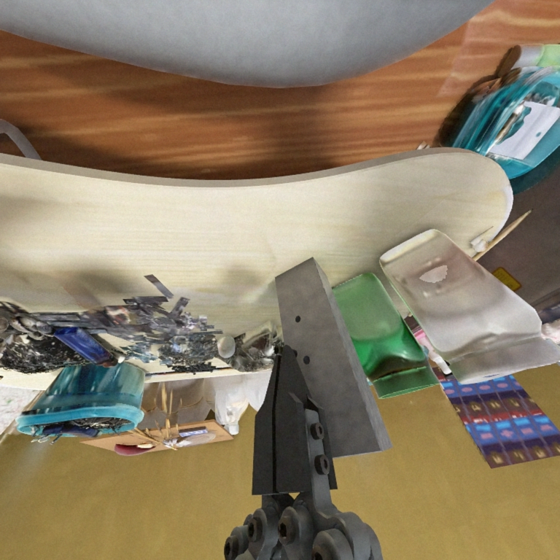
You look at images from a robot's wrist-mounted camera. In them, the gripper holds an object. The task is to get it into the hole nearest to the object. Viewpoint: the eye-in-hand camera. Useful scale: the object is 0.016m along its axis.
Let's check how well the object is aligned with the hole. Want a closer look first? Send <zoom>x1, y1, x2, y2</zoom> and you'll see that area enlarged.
<zoom>250, 310, 350, 410</zoom>
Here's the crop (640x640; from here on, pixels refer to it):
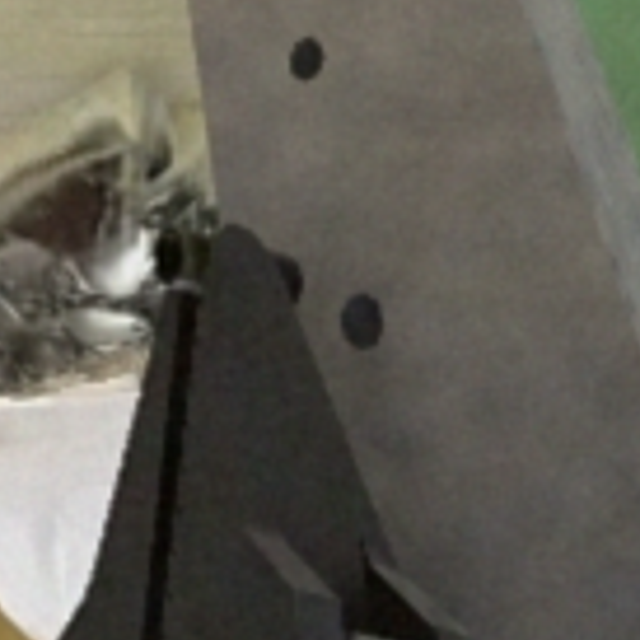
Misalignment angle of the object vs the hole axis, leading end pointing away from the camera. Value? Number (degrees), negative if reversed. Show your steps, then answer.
If it were straight, the object would be seen about 33° from end-on
It's seen about 41° from end-on
Its back end leans 41 - 33 = 8° farther from the camera, so its leading end points closer to the camera
So: -8
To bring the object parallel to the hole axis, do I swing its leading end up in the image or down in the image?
down
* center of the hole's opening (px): [361, 321]
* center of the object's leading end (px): [286, 281]
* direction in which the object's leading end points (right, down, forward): [0.69, 0.38, 0.62]
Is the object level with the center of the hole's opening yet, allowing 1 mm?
no
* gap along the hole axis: 16.6 mm
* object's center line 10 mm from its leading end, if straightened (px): [233, 253]
